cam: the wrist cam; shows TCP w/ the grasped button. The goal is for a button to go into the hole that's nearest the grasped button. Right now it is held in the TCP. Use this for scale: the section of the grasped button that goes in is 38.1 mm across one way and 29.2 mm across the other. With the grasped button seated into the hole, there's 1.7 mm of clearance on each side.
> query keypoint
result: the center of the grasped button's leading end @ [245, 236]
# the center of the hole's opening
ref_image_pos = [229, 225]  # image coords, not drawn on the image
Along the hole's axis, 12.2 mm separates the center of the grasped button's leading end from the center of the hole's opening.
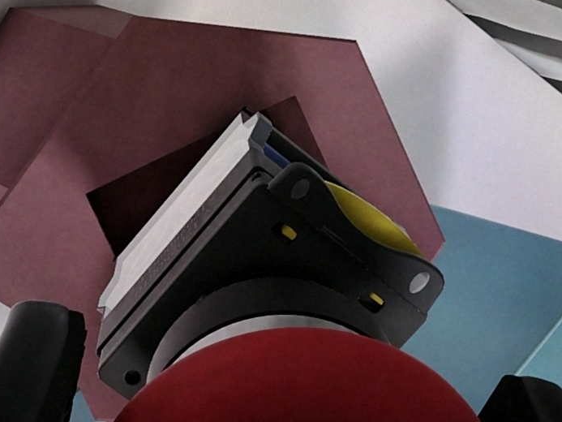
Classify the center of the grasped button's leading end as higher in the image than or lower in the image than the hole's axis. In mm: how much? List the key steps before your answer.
Leading end at [245, 236], hole at [229, 225]
Gap along the axis ≈ 12.2 mm
Pushed straight in, it lands at [232, 228]
Its miss has a component of 2.3 px down in the image
Scale that way ≈ 5.63 px/mm
Offset = 2.3 / 5.63 = 0.4 mm
=> Lower, 0.4 mm

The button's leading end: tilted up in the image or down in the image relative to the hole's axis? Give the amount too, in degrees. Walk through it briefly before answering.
Leading end at [245, 236]
50 mm back along its center line: [270, 395]
If it were straight, that would be at [332, 288]
The difference has a component of 108.8 px down in the image
At about 8.94 px/mm, that's 108.8 / 8.94 = 12.2 mm
Its tail end leans asin(12.2 / 50) = 14° that way, so its leading end points up in the image
=> Up, 14°

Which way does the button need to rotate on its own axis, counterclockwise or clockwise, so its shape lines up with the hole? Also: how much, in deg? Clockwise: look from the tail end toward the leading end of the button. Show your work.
Across its leading end, its midline runs from [180, 310] to [312, 159]
Matched to the hole, that would run from [151, 275] to [340, 196]
So it's rolled about 27° counterclockwise
=> Clockwise, 27°

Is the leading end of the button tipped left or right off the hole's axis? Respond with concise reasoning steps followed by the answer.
Leading end at [245, 236]
50 mm back along its center line: [270, 395]
If it were straight, that would be at [332, 288]
The difference has a component of 57.5 px left
At about 8.65 px/mm, that's 57.5 / 8.65 = 6.6 mm
Its tail end leans asin(6.6 / 50) = 8° that way, so its leading end points right
=> Right
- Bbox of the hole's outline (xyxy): [84, 94, 368, 360]
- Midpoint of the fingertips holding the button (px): [287, 393]
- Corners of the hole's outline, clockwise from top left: [84, 193], [295, 94], [368, 257], [162, 360]
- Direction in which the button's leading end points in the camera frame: [-0.02, -0.23, 0.97]
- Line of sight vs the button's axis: 21°
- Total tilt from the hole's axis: 16°
